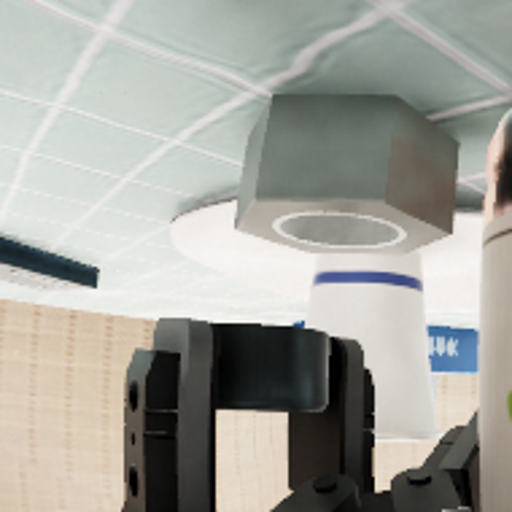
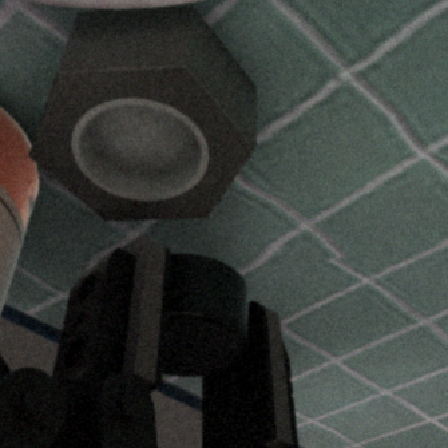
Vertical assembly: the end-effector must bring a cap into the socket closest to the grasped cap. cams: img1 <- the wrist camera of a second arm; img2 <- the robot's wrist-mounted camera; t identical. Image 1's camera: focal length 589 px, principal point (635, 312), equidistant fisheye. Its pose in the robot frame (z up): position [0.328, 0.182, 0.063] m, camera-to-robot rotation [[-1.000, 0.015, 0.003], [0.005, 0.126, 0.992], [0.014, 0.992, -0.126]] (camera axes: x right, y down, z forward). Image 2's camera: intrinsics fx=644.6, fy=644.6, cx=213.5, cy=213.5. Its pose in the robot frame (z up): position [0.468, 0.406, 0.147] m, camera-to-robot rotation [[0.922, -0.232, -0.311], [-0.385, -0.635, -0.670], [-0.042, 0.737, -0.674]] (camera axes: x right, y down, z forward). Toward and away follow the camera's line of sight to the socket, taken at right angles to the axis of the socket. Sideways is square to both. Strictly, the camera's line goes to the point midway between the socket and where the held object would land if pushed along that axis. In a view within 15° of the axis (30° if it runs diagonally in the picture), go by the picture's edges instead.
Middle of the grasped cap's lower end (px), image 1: (261, 330)
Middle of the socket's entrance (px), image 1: (339, 231)
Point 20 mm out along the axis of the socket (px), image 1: (333, 310)
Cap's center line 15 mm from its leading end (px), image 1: (260, 402)
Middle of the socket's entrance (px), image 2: (140, 153)
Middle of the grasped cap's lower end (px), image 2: (187, 290)
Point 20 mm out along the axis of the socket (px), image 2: (130, 210)
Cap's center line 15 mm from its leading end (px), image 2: (182, 343)
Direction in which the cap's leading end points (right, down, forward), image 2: [0.05, -0.74, 0.67]
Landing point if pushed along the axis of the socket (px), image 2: (194, 211)
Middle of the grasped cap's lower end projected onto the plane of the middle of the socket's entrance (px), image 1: (272, 205)

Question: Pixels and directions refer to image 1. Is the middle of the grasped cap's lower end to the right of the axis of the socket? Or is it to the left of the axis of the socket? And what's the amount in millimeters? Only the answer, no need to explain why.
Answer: Left, 17.0 mm

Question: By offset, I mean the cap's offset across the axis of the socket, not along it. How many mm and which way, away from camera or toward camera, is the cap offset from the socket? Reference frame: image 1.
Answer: 18.4 mm toward the camera.
